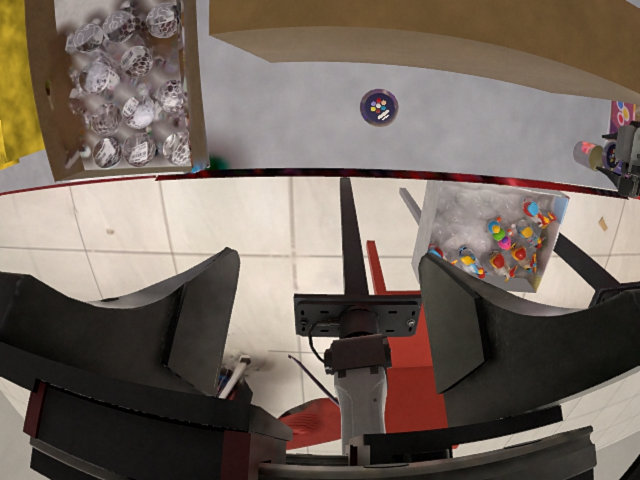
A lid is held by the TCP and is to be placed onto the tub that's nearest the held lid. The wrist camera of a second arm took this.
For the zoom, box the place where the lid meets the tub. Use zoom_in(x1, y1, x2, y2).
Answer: zoom_in(540, 110, 640, 210)
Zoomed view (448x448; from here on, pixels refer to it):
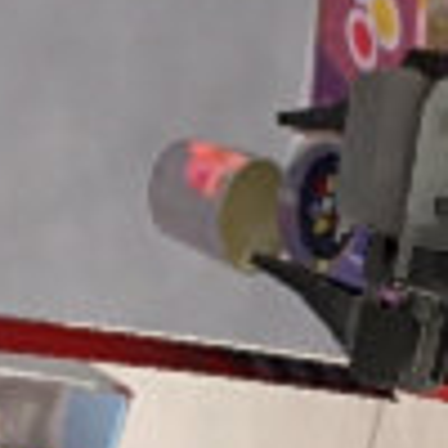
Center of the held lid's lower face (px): (317, 204)
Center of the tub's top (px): (258, 217)
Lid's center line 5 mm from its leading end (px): (327, 207)
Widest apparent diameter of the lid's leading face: 139 px
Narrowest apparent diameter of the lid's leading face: 76 px
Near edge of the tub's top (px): (233, 208)
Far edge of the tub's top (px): (281, 225)
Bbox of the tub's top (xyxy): [232, 178, 283, 255]
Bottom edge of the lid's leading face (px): (305, 272)
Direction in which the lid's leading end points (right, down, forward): [-0.03, -0.36, 0.93]
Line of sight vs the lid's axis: 53°
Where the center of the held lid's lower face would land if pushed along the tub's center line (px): (264, 185)
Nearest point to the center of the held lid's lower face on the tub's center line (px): (310, 237)
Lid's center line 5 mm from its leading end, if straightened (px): (327, 207)
